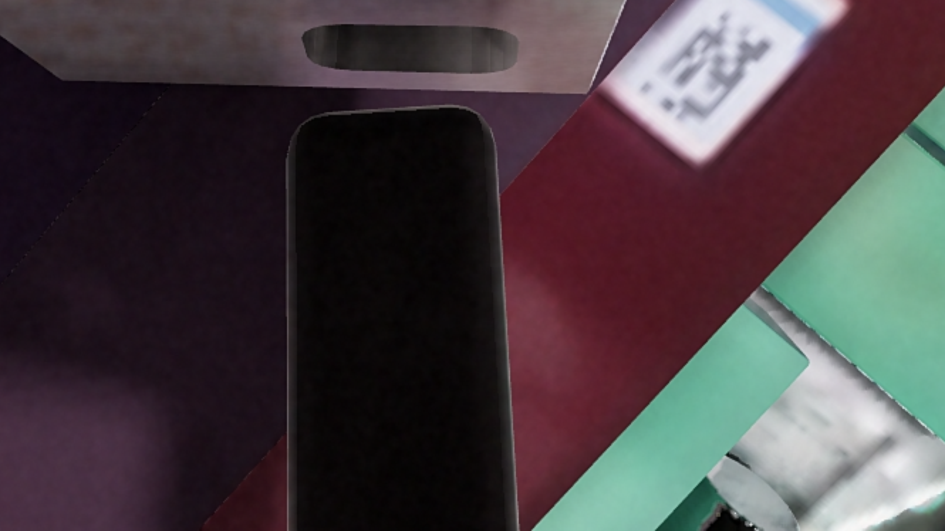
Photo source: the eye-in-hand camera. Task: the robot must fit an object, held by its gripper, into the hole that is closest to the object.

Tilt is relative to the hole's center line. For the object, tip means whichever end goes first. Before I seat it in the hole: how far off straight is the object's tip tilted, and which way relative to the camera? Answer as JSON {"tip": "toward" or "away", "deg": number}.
{"tip": "away", "deg": 8.6}
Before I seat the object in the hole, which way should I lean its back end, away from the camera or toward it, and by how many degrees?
Away from the camera, by 8.6 degrees.
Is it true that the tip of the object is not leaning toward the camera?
Yes
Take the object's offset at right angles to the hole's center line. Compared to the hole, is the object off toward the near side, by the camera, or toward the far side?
Toward the far side, 4.0 mm.
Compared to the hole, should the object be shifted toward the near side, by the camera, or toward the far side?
Toward the near side, 4.0 mm.
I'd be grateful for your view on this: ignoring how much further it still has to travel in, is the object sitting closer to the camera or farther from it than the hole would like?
farther
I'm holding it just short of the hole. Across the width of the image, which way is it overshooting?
To the left.
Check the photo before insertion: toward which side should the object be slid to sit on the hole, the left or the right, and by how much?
The right, 1.8 mm
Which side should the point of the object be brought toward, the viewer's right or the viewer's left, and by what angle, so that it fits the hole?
The viewer's right, 4.4°
